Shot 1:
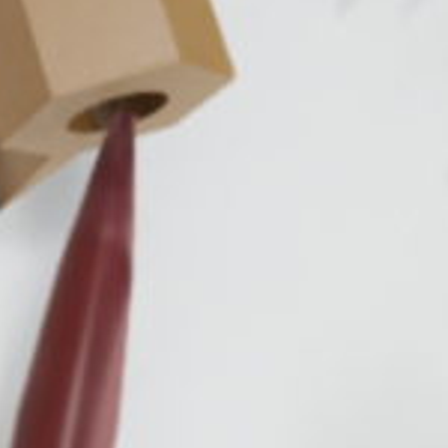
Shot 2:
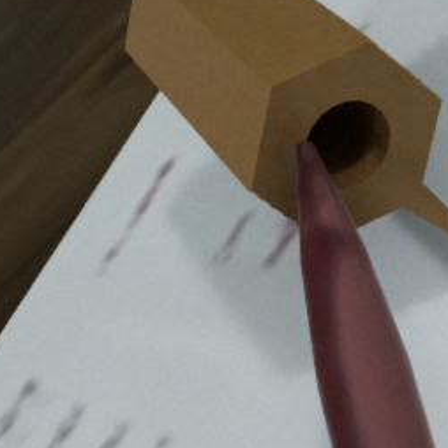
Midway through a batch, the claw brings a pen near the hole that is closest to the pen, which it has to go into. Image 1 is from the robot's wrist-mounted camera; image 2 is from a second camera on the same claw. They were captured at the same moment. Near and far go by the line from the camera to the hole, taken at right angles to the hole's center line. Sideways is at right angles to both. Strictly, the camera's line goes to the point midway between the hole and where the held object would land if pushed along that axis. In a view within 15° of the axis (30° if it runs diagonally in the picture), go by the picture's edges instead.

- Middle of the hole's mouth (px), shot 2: [347, 144]
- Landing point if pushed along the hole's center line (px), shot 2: [298, 138]
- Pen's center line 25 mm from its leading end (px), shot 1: [77, 367]
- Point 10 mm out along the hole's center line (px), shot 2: [385, 178]
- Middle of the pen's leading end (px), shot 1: [126, 107]
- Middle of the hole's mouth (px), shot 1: [117, 112]
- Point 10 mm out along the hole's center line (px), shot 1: [147, 208]
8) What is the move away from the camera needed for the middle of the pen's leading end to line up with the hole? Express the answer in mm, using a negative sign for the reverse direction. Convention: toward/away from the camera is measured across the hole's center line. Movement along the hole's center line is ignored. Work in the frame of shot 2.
5.2
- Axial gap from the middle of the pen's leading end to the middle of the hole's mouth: 1.6 mm
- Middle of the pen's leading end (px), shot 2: [303, 143]
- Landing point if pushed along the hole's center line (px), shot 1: [121, 92]
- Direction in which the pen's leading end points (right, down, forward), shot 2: [-0.18, -0.73, 0.66]
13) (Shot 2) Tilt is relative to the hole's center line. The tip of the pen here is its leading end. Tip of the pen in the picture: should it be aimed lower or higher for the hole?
lower
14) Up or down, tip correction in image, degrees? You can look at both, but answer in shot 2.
Down 23.4°
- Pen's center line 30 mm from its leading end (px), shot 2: [364, 374]
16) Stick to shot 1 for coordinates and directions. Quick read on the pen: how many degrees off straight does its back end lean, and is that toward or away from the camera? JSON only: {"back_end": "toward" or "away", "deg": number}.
{"back_end": "toward", "deg": 5.9}
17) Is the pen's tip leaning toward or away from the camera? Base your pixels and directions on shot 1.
It's leaning away from the camera.
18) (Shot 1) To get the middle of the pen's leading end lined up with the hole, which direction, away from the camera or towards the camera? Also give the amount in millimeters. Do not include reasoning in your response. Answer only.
Away, 6.0 mm
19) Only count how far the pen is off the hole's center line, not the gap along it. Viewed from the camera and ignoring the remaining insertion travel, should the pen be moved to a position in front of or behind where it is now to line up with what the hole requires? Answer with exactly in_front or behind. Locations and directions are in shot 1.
behind
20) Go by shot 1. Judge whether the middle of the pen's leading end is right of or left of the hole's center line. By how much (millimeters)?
Right, 0.9 mm
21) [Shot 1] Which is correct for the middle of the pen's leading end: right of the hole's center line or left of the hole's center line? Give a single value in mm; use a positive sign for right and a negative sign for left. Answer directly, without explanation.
0.9
